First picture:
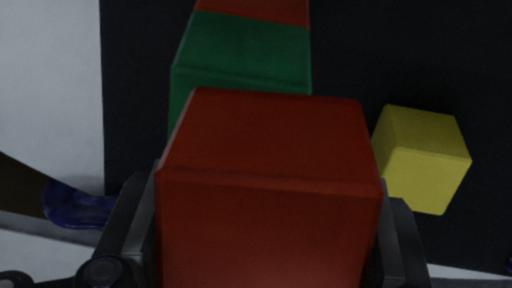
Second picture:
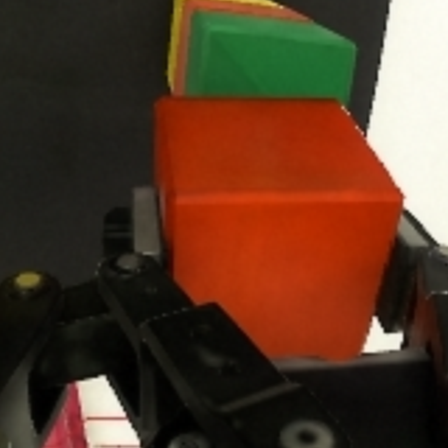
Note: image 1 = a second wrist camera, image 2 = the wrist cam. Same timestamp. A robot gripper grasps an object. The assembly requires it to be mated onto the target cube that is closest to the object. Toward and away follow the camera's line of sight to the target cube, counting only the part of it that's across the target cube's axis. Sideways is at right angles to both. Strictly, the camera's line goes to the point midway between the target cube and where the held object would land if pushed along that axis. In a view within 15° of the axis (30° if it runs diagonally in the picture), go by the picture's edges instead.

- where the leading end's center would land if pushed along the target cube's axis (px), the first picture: (274, 112)
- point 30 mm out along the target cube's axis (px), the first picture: (223, 190)
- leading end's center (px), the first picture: (270, 163)

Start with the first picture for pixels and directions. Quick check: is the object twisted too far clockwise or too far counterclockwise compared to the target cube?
counterclockwise
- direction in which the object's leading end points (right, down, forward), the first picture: [0.06, -0.47, 0.88]

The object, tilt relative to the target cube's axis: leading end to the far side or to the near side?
far side

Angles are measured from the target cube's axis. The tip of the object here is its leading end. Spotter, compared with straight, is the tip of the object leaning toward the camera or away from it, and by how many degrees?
Away from the camera, 9°
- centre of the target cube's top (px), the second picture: (274, 110)
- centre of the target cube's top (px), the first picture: (233, 135)

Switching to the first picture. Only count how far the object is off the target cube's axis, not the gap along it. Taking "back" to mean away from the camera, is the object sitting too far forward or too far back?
too far forward
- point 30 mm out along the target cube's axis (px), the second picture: (297, 139)
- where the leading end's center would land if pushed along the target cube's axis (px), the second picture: (229, 145)
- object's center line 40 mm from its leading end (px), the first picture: (264, 244)
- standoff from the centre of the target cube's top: 28.5 mm
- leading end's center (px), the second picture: (243, 177)

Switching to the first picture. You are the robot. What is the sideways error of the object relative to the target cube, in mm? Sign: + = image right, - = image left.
+13.7 mm

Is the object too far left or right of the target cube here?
right
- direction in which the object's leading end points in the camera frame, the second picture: [0.00, -0.55, 0.84]
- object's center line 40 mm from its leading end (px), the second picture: (269, 265)
